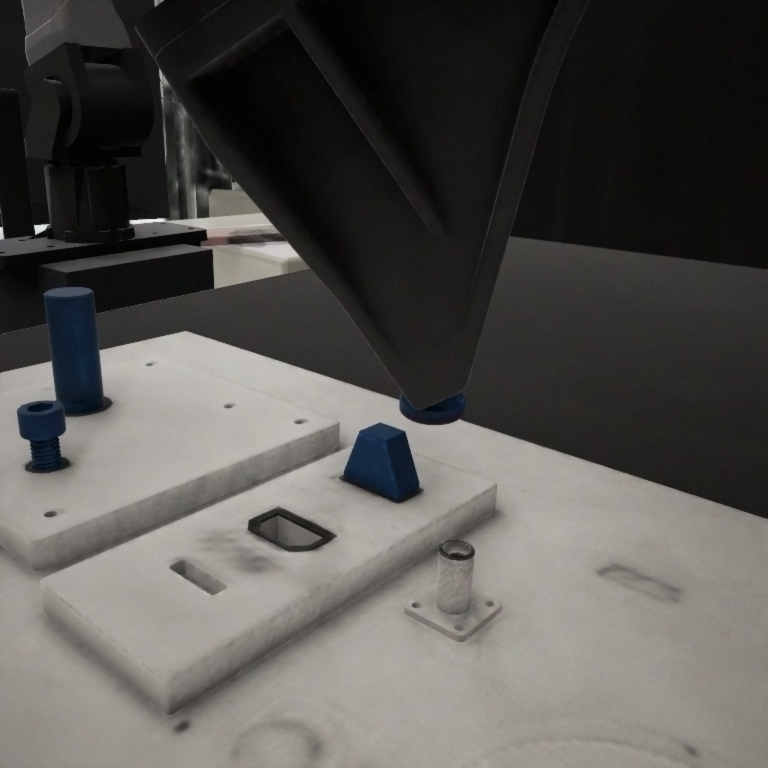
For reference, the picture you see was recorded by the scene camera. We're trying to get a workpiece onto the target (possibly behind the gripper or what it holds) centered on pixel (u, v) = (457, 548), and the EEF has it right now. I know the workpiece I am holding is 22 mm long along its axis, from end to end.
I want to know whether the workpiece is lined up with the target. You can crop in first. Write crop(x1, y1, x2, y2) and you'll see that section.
crop(300, 390, 560, 650)
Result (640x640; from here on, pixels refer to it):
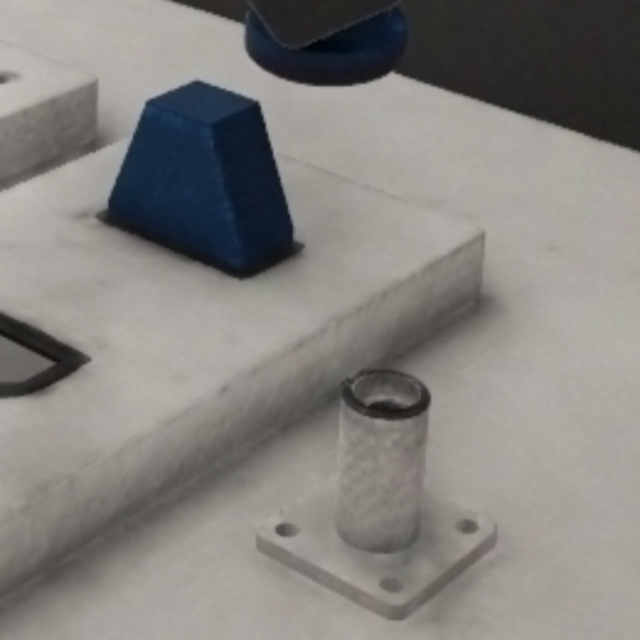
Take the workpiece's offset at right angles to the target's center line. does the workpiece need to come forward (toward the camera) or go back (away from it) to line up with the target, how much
forward, 0.8 mm
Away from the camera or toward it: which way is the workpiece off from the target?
away
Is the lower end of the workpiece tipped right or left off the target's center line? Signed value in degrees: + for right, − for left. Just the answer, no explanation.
0
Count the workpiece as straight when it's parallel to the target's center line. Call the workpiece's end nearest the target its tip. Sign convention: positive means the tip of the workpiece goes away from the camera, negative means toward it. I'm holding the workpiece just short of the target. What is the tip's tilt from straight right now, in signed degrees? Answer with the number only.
5
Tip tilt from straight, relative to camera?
5° away from the camera.
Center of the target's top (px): (386, 390)
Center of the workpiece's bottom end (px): (325, 51)
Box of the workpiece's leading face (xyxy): [244, 16, 406, 89]
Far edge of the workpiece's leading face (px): (328, 16)
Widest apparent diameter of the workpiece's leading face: 162 px
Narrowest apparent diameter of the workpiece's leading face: 73 px
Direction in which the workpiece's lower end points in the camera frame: [-0.02, 0.91, 0.42]
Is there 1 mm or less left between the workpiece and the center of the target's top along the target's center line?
No
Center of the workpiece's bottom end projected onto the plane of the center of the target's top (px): (308, 380)
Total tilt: 5°
